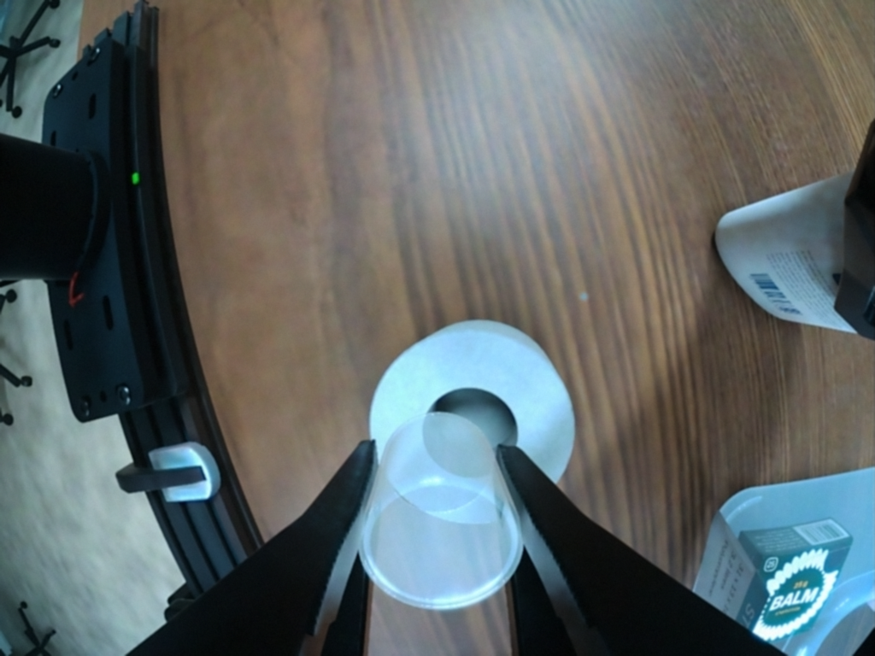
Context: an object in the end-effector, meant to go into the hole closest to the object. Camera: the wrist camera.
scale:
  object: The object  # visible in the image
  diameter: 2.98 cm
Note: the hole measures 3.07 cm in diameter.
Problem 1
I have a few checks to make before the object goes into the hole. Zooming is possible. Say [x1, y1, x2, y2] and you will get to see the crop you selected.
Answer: [300, 350, 530, 580]
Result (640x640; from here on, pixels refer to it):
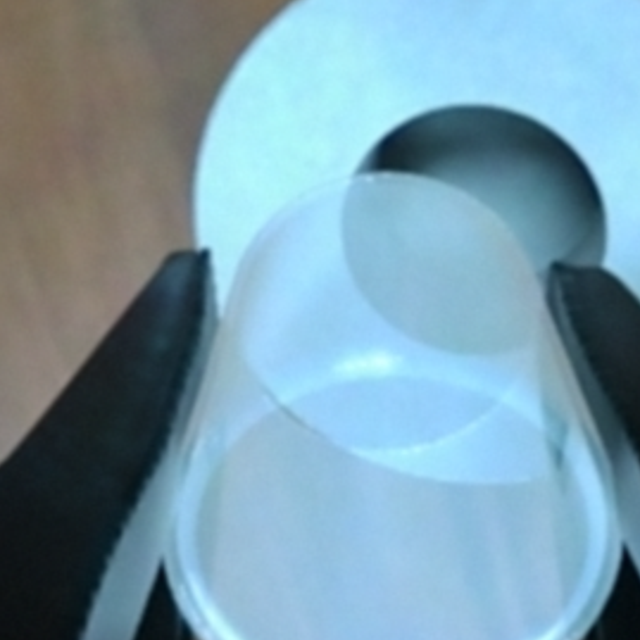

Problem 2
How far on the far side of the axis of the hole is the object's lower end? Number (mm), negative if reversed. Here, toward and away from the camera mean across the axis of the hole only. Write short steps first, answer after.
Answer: Leading end at (385, 320), hole at (473, 234)
Gap along the axis ≈ 25.5 mm
Pushed straight in, it lands at (420, 235)
Its miss has a component of 18.6 px away from the camera
Scale that way ≈ 8.14 px/mm
Offset = 18.6 / 8.14 = 2.3 mm
So: +2.3

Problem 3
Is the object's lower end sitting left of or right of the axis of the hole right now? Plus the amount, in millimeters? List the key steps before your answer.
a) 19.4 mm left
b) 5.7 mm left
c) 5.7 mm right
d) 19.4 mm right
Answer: Leading end at (385, 320), hole at (473, 234)
Gap along the axis ≈ 25.5 mm
Pushed straight in, it lands at (420, 235)
Its miss has a component of 49.2 px left
Scale that way ≈ 8.69 px/mm
Offset = 49.2 / 8.69 = 5.7 mm
So: b

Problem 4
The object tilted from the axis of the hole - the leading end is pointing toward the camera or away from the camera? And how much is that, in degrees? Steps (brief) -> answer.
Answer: If it were straight, the object would be seen about 25° from end-on
It's seen about 22° from end-on
Its rear end leans 25 - 22 = 3° toward the camera, so its leading end points away from the camera
So: away, 3 degrees

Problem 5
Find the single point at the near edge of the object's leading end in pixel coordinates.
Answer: (432, 178)

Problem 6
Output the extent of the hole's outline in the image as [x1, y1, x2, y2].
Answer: [341, 103, 607, 355]

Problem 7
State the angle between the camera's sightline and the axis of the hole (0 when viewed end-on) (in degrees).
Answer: 19 degrees

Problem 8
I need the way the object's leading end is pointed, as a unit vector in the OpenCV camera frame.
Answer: [-0.01, -0.07, 1.00]
